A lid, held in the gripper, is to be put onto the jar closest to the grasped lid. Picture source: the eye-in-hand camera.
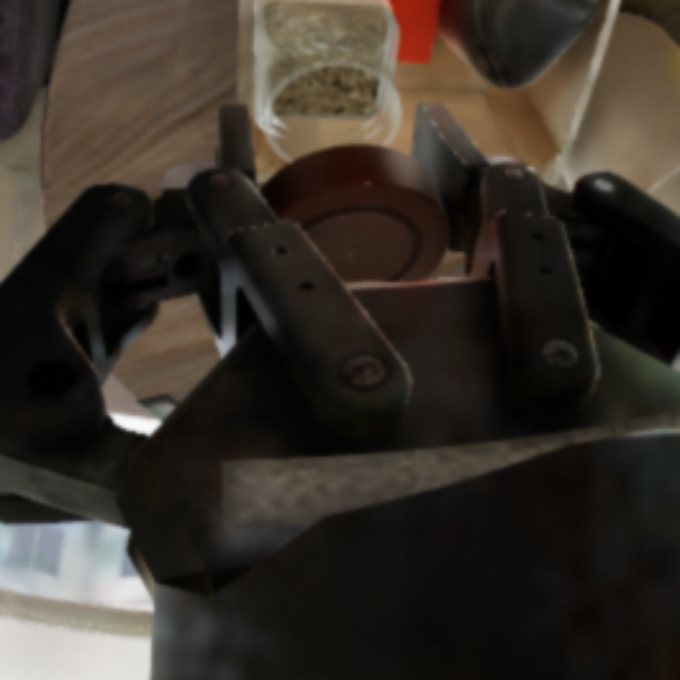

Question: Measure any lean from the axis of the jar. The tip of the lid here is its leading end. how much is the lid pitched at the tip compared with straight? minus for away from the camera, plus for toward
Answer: +3°
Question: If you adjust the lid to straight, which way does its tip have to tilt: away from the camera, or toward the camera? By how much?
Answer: Away from the camera, 3 degrees
